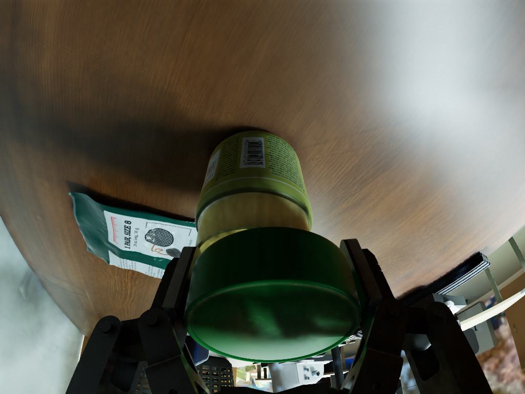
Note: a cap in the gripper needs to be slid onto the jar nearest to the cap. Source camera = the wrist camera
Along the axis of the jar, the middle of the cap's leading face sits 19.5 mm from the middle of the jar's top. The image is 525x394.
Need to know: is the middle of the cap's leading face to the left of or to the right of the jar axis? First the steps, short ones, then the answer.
Leading end at (271, 287), jar at (253, 263)
Gap along the axis ≈ 19.5 mm
Pushed straight on, it lands at (270, 250)
Its miss has a component of 16.5 px right
Scale that way ≈ 2.03 px/mm
Offset = 16.5 / 2.03 = 8.1 mm
Final answer: Right

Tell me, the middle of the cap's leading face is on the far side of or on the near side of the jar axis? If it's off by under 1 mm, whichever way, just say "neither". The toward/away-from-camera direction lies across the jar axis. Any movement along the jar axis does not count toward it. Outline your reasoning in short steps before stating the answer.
Leading end at (271, 287), jar at (253, 263)
Gap along the axis ≈ 19.5 mm
Pushed straight on, it lands at (270, 250)
Its miss has a component of 12.3 px to the near side
Scale that way ≈ 1.05 px/mm
Offset = 12.3 / 1.05 = 11.7 mm
Final answer: Near side

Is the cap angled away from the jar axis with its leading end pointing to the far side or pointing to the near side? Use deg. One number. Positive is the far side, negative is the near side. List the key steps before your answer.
If it were straight, the cap would be seen about 66° from end-on
It's seen about 53° from end-on
Its back end leans 66 - 53 = 13° to the near side, so its leading end points to the far side
Final answer: 13

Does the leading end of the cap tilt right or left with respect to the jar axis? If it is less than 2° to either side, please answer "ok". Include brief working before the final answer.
Leading end at (271, 287)
20 mm back along its center line: (273, 328)
If it were straight, that would be at (273, 332)
The difference has a component of 0.8 px left
At about 2.6 px/mm, that's 0.8 / 2.6 = 0.3 mm
Its back end leans asin(0.3 / 20) = 1° that way, so its leading end points right
Final answer: ok
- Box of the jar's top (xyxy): [193, 225, 312, 287]
